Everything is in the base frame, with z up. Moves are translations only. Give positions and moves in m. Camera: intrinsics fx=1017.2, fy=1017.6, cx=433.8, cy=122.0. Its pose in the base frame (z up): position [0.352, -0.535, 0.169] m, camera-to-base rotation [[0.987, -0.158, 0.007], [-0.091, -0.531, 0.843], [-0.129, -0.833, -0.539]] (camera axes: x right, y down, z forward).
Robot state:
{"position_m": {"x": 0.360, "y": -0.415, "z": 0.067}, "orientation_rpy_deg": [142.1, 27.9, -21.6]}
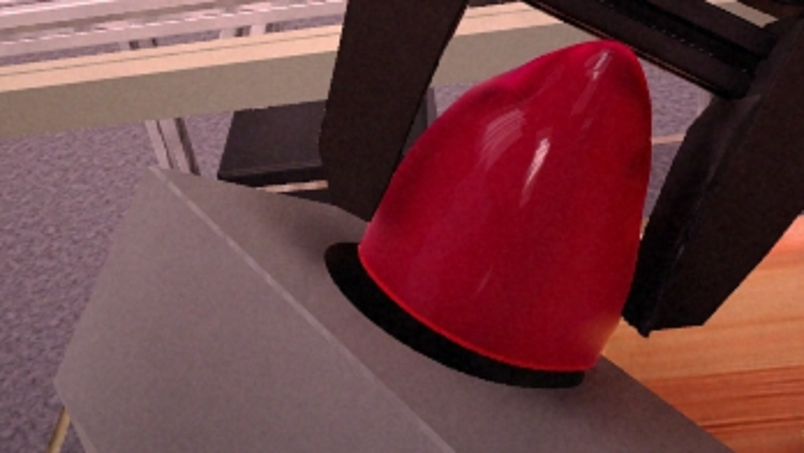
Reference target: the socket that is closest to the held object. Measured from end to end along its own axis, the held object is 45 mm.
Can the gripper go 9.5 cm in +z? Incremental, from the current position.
{"x": 0.000, "y": 0.000, "z": 0.095}
